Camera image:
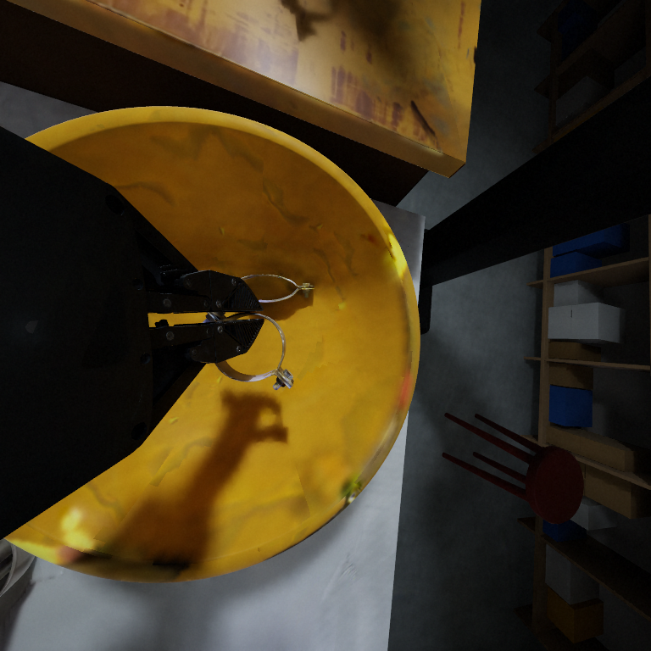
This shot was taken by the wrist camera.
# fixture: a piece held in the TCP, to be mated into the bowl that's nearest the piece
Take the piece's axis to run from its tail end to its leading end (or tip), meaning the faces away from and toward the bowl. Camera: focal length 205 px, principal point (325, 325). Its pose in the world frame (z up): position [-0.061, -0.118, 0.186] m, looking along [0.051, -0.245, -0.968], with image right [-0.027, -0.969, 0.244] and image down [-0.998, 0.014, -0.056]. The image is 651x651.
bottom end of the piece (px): (253, 345)
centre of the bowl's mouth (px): (232, 331)
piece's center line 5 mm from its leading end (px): (252, 345)
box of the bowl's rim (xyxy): [1, 166, 383, 514]
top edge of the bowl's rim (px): (236, 168)
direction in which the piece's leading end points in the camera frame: [-0.10, 0.01, 0.99]
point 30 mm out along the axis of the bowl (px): (225, 330)
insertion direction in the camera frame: [-0.24, 0.06, 0.97]
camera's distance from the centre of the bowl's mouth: 22.1 cm

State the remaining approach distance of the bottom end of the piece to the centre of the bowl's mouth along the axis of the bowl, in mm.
Unclear from nearly end-on: roughly 0 to 14 mm. A look from the side would help.
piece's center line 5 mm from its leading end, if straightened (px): (253, 345)
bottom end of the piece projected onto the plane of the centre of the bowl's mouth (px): (254, 345)

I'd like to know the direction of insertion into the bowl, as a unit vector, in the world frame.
[0.00, 0.00, -1.00]

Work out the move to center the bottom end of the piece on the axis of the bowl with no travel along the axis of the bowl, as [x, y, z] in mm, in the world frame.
[13.8, 20.6, 0.0]

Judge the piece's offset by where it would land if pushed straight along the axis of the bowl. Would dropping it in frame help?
No

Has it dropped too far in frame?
Yes

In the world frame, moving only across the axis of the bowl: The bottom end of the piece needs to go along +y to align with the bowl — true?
yes

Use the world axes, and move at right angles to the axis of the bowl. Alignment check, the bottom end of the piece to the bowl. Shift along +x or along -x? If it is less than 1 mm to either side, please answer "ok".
+x

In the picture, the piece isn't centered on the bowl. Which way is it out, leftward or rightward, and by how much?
Rightward, 21.0 mm

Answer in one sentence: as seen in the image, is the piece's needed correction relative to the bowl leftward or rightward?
Its needed correction is leftward.

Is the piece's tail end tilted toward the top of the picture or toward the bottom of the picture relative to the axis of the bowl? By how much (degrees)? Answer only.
down, 2.8°

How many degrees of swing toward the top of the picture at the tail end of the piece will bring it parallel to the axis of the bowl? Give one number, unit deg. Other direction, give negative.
2.8

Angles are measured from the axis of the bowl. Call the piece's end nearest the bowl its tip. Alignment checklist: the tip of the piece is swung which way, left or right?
right

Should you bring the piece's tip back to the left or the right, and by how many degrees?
The left, 8.1°
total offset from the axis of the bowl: 24.8 mm
